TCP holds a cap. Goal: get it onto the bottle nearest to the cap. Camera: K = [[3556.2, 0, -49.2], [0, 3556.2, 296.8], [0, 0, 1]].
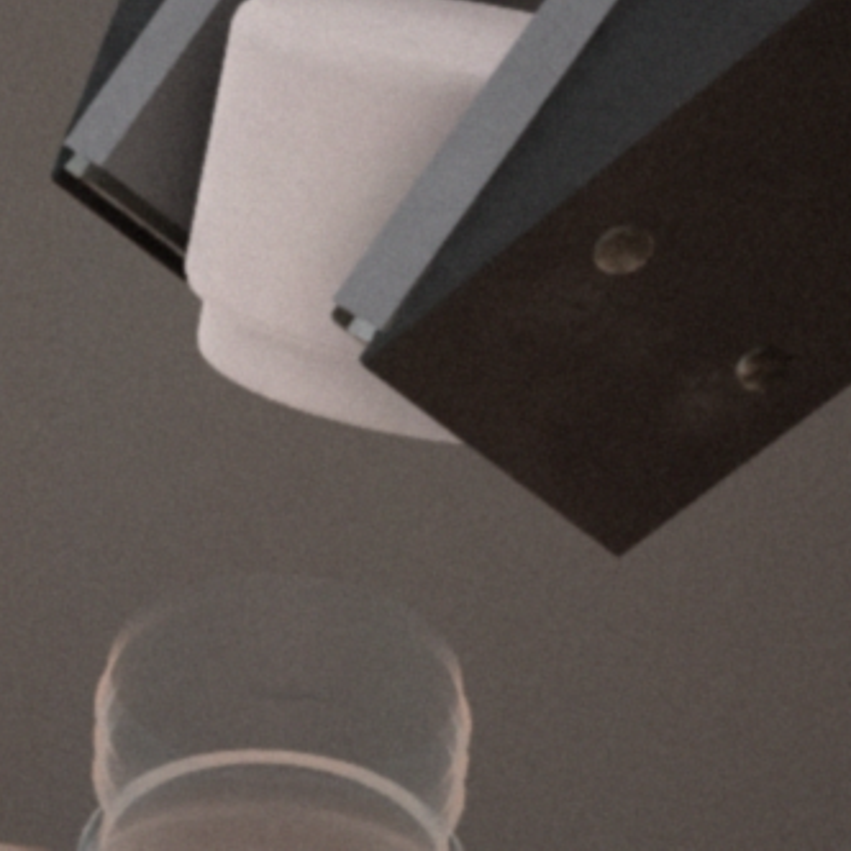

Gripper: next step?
Swing the cap's top 6° to the left and 15° toward the viewer, pivoting on its leading end. Shift the cap 0.0068 m to the left and 0.0042 m toward the viewer. Then slide it straight on.
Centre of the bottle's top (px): (283,695)
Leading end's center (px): (404,379)
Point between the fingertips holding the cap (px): (339,330)
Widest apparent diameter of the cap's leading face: 424 px
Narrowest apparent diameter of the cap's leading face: 108 px
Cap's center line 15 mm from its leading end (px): (443,169)
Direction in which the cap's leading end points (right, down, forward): [-0.15, 0.96, 0.25]
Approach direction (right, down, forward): [-0.01, 0.87, 0.49]
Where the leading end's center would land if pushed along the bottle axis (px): (380,669)
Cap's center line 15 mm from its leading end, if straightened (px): (419,187)
